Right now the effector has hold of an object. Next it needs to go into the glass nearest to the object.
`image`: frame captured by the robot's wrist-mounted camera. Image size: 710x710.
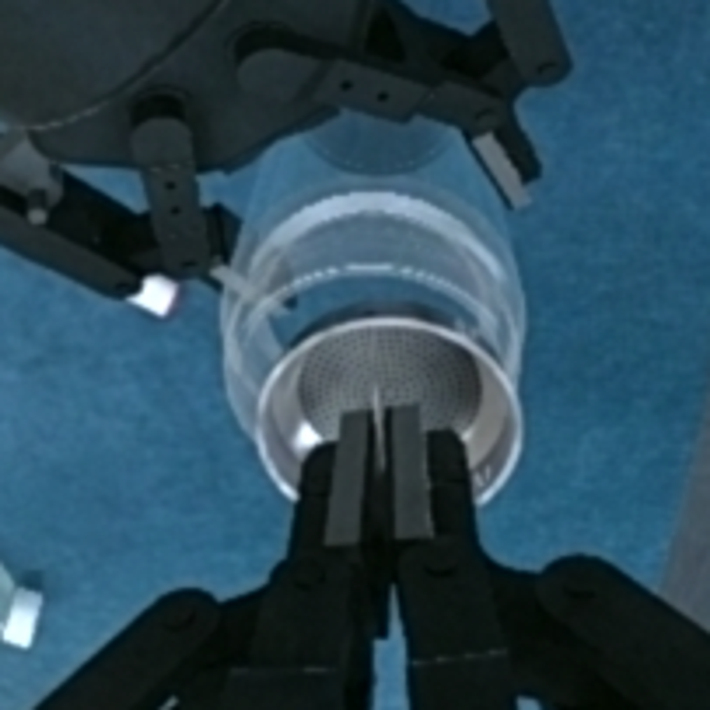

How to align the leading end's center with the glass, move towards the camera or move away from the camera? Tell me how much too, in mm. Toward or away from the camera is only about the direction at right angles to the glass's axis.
2.3 mm away
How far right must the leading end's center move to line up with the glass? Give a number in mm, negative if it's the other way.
-3.8
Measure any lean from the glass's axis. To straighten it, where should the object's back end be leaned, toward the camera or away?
It should be leaned away from the camera.
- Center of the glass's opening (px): [371, 388]
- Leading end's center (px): [389, 393]
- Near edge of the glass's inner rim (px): [372, 275]
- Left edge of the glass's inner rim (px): [239, 387]
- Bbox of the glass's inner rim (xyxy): [239, 278, 503, 480]
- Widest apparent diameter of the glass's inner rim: 265 px
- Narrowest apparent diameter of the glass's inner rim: 201 px
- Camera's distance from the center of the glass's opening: 17.4 cm
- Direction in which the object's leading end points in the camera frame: [0.05, -0.68, 0.73]
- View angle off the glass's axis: 40°
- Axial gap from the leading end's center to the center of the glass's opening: 4.1 mm
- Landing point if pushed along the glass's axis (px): [389, 380]
